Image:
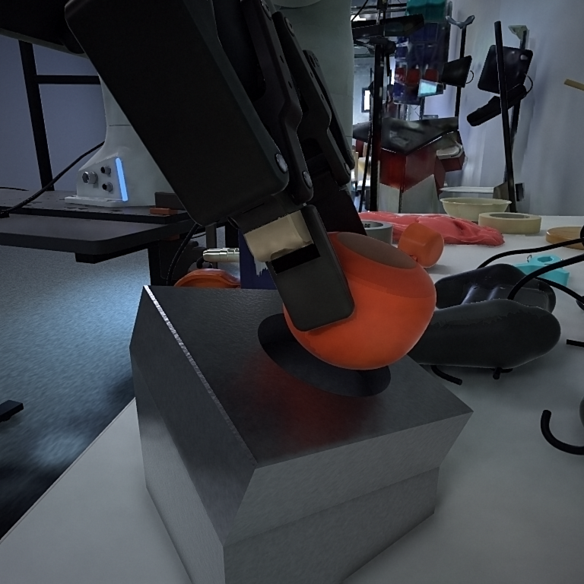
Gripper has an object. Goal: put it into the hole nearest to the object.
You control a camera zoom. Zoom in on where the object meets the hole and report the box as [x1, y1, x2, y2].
[200, 220, 500, 520]
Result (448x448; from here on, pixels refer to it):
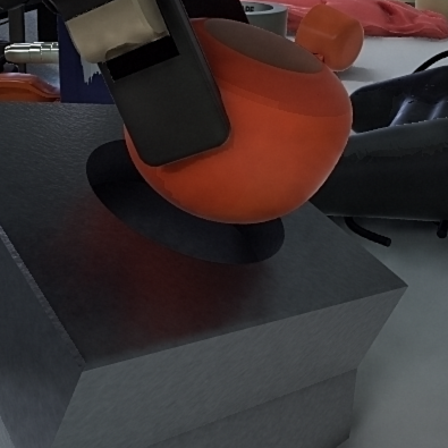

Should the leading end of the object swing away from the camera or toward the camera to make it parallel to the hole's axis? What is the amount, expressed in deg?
1.1° toward

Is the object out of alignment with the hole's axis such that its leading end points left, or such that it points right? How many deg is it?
1.5° right

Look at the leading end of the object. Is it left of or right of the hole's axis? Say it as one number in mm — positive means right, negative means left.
3

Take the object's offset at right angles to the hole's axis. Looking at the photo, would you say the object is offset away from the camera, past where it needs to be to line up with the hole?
Yes

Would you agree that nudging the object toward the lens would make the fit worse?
No

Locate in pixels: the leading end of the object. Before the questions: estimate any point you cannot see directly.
(201,189)

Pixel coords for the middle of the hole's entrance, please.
(186,194)

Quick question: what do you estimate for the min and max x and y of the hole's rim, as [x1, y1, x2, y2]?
[86, 138, 284, 263]

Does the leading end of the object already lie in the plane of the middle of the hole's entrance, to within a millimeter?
yes

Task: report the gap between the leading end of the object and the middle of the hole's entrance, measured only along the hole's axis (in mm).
1

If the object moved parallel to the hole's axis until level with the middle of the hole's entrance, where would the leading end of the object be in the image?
(200,191)

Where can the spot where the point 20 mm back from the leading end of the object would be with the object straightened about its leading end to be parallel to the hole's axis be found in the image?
(229,126)
